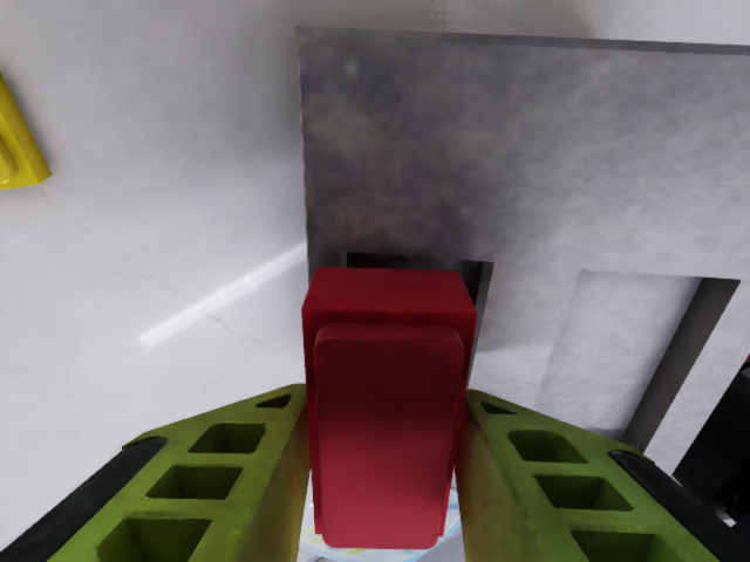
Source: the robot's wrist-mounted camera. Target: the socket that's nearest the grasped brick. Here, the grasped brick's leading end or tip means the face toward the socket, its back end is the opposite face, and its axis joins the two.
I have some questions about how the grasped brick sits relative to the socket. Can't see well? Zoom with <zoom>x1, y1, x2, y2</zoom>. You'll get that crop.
<zoom>200, 122, 640, 562</zoom>
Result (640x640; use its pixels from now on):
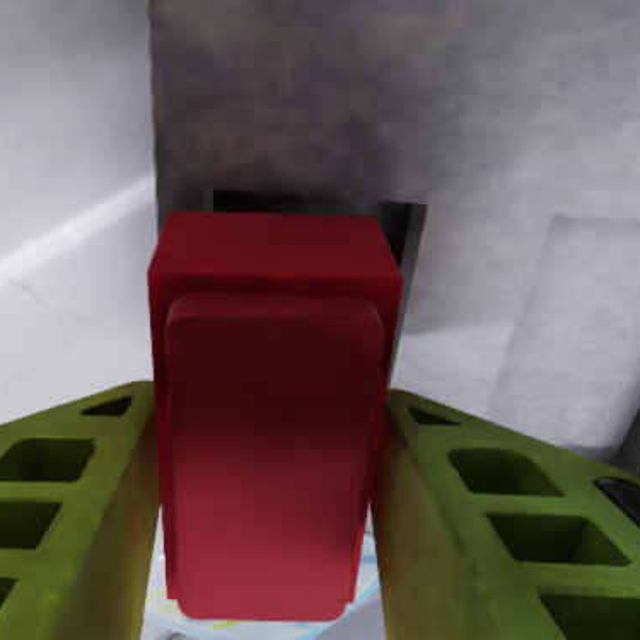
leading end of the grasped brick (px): (265,379)
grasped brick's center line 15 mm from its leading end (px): (266,443)
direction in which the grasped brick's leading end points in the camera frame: [0.00, -0.43, 0.90]
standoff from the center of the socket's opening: 9.1 mm
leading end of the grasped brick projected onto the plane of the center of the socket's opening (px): (268,345)
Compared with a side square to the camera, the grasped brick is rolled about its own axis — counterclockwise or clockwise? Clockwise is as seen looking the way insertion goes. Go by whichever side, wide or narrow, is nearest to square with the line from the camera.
clockwise
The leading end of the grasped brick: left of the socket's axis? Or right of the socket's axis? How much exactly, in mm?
5.9 mm left
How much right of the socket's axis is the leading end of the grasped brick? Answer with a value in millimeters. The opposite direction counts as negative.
-5.9
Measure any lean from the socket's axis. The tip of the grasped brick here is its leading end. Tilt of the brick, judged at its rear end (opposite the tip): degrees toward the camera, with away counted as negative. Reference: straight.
4.4°
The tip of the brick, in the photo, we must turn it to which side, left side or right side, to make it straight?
right
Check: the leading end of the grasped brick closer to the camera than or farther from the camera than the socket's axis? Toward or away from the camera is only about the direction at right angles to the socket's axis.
closer
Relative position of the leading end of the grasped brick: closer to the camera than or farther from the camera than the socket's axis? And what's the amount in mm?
2.3 mm closer
